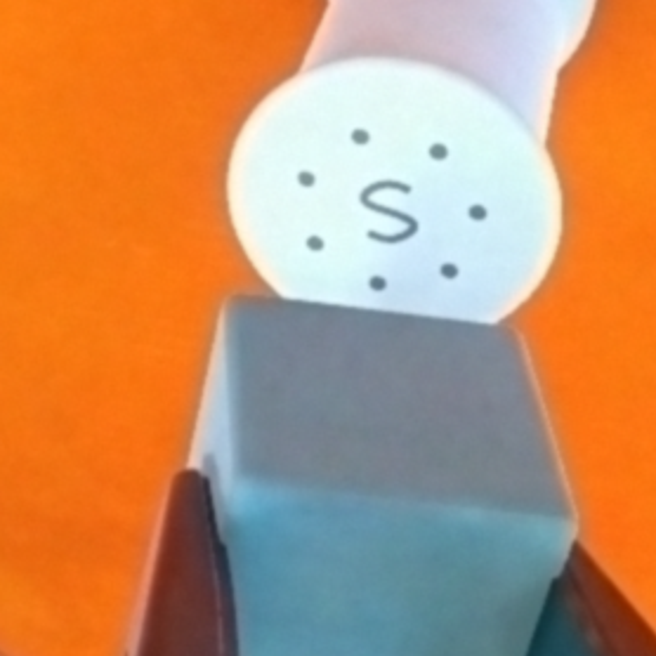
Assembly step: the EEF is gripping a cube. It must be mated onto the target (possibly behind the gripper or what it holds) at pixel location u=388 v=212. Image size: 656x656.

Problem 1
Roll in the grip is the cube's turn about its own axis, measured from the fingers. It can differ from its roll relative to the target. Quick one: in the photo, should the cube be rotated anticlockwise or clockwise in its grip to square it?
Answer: It should be rotated anticlockwise in its grip.

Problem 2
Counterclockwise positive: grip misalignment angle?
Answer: -1.5°

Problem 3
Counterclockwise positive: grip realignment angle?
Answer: +1.5°

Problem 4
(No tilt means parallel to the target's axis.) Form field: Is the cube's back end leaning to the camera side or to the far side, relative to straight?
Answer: The back end leans 2.8° to the camera side.

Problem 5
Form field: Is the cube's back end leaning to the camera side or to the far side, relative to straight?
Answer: The back end leans 2.8° to the camera side.

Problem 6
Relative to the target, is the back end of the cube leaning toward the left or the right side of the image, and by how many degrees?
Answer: Toward the right side, 15.4 degrees

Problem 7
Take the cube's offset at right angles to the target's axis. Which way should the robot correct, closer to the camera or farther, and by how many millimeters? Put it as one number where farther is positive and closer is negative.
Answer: -8.7 mm
